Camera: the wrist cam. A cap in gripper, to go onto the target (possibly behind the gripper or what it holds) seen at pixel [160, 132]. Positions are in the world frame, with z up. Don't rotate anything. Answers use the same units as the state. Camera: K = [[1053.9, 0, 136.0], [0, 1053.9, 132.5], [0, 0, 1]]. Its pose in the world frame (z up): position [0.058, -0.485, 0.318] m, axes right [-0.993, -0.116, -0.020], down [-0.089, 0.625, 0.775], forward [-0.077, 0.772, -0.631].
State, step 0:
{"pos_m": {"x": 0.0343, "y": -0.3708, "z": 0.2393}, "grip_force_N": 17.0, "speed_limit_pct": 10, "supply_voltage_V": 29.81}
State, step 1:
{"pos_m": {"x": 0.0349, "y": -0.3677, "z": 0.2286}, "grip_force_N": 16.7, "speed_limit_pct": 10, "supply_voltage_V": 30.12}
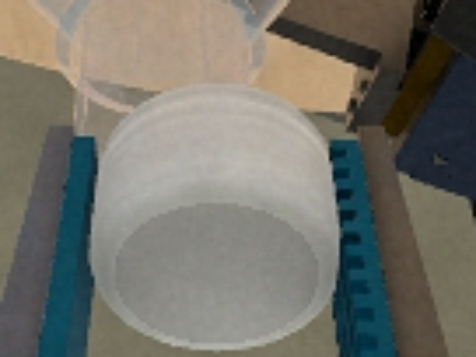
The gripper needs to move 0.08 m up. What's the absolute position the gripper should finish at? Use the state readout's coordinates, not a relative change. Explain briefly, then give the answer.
Now at {"x": 0.0349, "y": -0.3677, "z": 0.2286}
Move by {"x": 0.0000, "y": 0.0000, "z": 0.0800}
x: 0.0349 + 0.0000 = 0.0349
y: -0.3677 + 0.0000 = -0.3677
z: 0.2286 + 0.0800 = 0.3086
So: {"x": 0.0349, "y": -0.3677, "z": 0.3086}

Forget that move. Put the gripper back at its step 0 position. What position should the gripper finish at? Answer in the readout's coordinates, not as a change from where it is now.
{"x": 0.0343, "y": -0.3708, "z": 0.2393}
